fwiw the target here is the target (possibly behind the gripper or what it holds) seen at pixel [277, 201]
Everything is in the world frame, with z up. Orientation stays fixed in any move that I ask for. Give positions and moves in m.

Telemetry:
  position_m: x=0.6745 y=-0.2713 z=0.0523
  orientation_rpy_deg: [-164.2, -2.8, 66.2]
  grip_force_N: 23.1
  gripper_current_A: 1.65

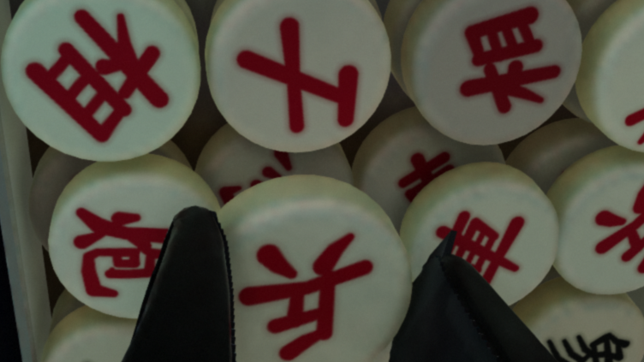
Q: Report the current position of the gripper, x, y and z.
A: x=0.6745 y=-0.2713 z=0.0523

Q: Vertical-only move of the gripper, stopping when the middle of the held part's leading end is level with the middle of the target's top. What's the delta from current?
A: x=0.0000 y=0.0000 z=-0.0319

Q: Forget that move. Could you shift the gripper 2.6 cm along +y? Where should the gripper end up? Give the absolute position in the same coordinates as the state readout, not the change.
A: x=0.6745 y=-0.2453 z=0.0523
